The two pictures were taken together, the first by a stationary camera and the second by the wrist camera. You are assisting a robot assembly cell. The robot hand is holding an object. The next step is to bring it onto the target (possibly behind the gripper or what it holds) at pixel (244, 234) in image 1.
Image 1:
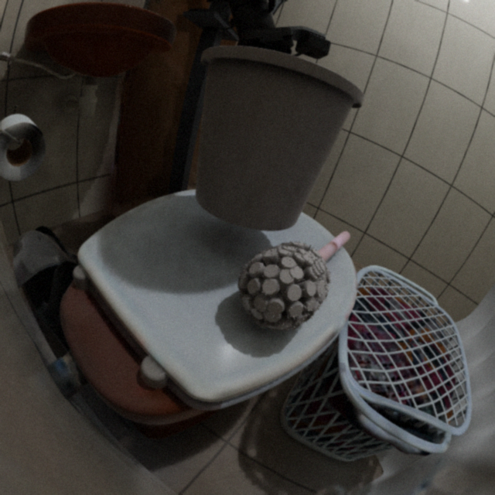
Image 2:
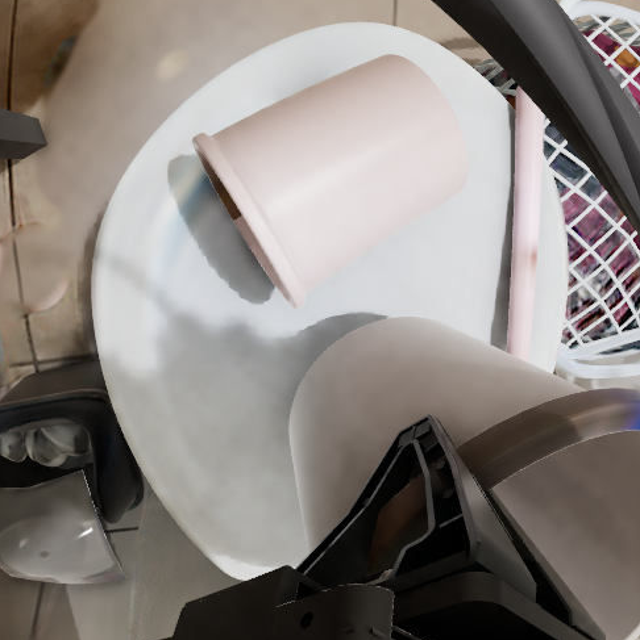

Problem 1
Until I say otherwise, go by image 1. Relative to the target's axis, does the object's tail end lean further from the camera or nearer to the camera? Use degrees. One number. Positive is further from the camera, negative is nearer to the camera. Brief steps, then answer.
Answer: If it were straight, the object would be seen about 68° from end-on
It's seen about 68° from end-on
Its tail end leans 68 - 68 = 0°
Answer: 0

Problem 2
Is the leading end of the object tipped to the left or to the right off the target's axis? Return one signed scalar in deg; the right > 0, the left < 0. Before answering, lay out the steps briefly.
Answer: Leading end at (247, 203)
50 mm back along its center line: (257, 167)
If it were straight, that would be at (257, 167)
The difference has a component of 0.7 px to the left
At about 0.82 px/mm, that's 0.7 / 0.82 = 0.9 mm
Its tail end leans asin(0.9 / 50) = 1° that way, so its leading end points to the right
Answer: +1

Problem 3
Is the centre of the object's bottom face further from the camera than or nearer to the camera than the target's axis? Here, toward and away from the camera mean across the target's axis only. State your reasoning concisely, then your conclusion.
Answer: Image 1: leading end at (247, 203), target at (244, 234)
Image 2: leading end at (395, 419), target at (367, 359)
Let g be the gap along the axis, d the offset away from image 1's camera, and s the offset to the right in image 1
s ≈ -8.7 mm
In image 1 it looks 39.4 mm out along the axis: 0.87 g + 0.49 d + 0.01 s = 39.4
In image 2 it looks 40.0 mm out along the axis: 0.47 g - 0.87 d + 0.18 s = 40.0
Solving: g = 55.4 mm, d = -17.8 mm
Answer: Nearer

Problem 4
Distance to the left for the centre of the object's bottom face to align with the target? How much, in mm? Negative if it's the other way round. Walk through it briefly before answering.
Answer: Leading end at (247, 203), target at (244, 234)
Gap along the axis ≈ 55.3 mm
Pushed straight on, it lands at (237, 238)
Its miss has a component of 6.1 px to the left
Scale that way ≈ 0.69 px/mm
Offset = 6.1 / 0.69 = 8.8 mm
Answer: -8.8
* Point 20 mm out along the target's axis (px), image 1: (248, 222)
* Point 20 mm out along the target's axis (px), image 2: (376, 369)
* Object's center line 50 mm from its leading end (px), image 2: (426, 460)
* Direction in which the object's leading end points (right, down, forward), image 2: [-0.37, -0.35, 0.86]
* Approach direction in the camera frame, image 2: [-0.38, -0.33, 0.86]
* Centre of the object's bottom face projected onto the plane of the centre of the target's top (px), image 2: (368, 385)
